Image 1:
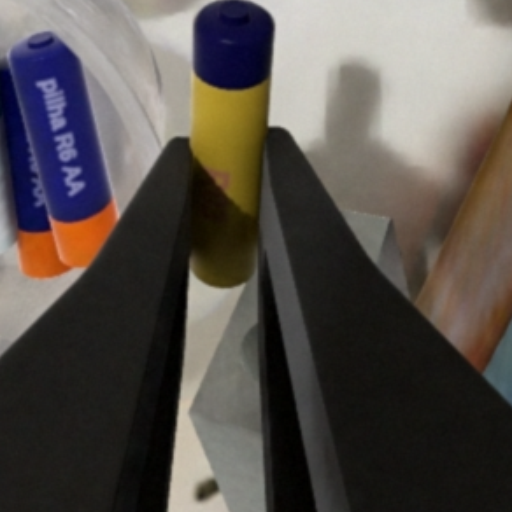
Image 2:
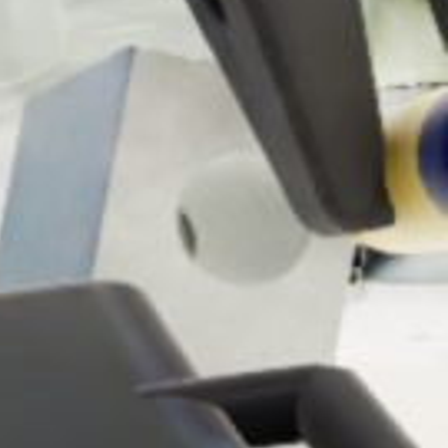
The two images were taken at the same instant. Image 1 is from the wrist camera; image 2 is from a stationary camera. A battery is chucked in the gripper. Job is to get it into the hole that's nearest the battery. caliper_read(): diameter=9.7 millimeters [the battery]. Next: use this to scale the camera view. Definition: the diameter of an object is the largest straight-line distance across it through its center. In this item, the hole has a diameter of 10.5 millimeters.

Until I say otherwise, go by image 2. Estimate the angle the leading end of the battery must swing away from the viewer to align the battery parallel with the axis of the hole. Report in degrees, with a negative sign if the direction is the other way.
-15
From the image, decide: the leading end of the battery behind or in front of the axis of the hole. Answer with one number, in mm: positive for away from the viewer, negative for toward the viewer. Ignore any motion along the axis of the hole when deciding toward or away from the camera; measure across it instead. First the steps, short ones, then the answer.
Image 2: leading end at (399, 183), hole at (244, 219)
Image 1: leading end at (223, 261), hole at (274, 349)
Let g be the gap along the axis, d the offset away from image 2's camera, and s the offset downward in image 2
s ≈ 0.0 mm
In image 2 it looks 10.2 mm out along the axis: 0.37 g + 0.93 d = 10.2
In image 1 it looks 12.3 mm out along the axis: 0.59 g + 0.18 d + 0.79 s = 12.3
Solving: g = 19.9 mm, d = 3.0 mm
Final answer: +3.0
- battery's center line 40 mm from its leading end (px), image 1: (233, 23)
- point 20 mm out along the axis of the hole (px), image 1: (244, 257)
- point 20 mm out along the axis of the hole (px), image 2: (356, 193)
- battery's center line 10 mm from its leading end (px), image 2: (428, 176)
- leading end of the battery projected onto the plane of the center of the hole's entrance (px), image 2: (283, 210)
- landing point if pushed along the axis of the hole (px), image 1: (254, 352)
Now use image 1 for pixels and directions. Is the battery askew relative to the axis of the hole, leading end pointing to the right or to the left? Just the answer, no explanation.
left
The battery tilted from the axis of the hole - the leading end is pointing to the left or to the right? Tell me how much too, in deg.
left, 15°
